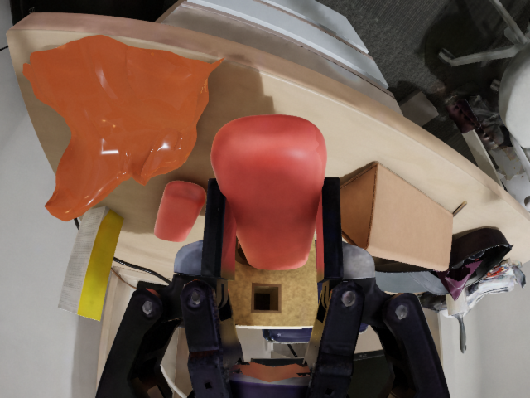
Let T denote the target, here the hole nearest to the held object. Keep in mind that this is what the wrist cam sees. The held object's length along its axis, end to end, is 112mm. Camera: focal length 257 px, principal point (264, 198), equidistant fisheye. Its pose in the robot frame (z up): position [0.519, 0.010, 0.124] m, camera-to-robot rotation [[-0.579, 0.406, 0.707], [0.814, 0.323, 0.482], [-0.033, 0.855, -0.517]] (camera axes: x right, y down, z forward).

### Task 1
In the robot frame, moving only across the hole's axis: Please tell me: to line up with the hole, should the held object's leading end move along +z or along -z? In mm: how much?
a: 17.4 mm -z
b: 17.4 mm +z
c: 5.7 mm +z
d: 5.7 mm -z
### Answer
d
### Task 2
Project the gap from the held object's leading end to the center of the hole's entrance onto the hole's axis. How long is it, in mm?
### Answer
6.6 mm
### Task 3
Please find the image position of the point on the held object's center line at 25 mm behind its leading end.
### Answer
(276, 240)
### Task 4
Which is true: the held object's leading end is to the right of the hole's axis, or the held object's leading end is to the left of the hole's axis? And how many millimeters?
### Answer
5.5 mm right
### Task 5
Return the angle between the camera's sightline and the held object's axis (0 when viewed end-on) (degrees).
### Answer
19
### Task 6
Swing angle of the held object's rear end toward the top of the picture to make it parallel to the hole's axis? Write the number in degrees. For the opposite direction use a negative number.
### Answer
-1
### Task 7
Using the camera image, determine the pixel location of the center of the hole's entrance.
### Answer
(267, 248)
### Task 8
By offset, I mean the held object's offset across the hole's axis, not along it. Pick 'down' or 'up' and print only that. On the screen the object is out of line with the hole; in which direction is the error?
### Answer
down
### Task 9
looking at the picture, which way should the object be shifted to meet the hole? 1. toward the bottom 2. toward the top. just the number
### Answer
2
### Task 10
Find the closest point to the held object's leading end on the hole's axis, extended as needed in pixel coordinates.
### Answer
(269, 245)
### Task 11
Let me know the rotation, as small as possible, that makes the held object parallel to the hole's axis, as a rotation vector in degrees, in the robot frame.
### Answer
[0, 0, -15]
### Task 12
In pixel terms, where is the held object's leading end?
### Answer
(277, 254)
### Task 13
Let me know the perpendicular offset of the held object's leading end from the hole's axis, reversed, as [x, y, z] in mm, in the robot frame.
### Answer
[2.3, -5.2, -5.7]
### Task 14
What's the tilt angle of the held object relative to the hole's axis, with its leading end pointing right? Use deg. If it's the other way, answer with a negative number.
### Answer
15
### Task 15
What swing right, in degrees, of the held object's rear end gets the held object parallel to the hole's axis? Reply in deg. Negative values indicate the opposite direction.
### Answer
15
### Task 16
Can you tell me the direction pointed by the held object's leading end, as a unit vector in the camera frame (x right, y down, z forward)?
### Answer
[0.07, 0.52, 0.85]
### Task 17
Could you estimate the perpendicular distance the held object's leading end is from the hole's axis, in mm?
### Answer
8.0
